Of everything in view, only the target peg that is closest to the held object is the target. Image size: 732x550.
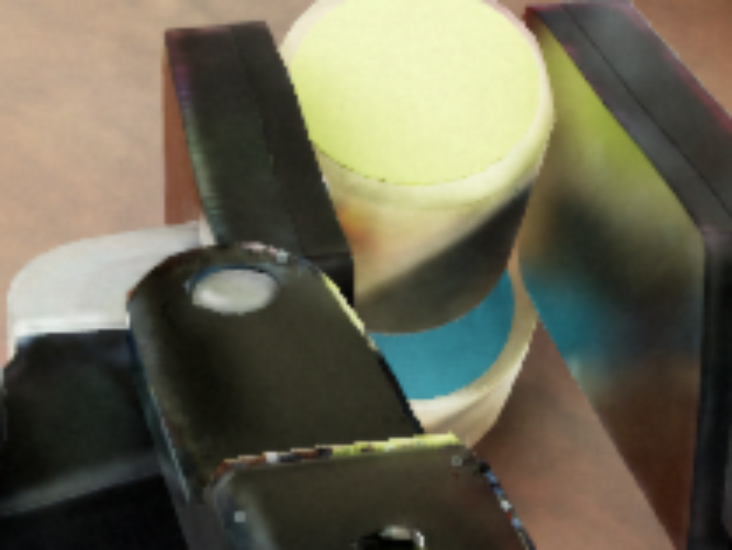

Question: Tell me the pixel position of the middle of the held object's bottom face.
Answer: [381, 226]
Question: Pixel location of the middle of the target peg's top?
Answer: [418, 286]
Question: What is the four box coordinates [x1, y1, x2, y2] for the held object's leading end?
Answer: [254, 119, 511, 339]
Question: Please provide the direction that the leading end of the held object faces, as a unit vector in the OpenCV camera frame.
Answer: [0.06, 0.54, 0.84]
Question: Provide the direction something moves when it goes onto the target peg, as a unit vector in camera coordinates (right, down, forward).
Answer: [0.11, 0.41, 0.91]
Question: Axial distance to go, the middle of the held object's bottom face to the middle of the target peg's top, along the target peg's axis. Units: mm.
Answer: 9.8 mm
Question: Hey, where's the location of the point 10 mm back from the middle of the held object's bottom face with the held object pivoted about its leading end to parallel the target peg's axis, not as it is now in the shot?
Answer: [393, 174]
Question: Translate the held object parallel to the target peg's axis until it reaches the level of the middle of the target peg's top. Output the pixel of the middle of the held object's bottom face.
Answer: [371, 273]
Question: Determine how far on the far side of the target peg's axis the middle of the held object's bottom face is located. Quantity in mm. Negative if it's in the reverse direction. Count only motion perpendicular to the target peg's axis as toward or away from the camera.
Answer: 0.2
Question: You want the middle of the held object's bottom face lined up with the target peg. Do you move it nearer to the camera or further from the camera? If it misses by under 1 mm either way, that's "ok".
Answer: ok
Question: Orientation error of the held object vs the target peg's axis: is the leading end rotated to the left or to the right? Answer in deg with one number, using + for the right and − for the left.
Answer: 0
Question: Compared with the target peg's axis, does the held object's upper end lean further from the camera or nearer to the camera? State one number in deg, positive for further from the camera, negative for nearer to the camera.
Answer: 9
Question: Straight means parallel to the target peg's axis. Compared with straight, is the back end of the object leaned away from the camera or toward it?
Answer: Away from the camera
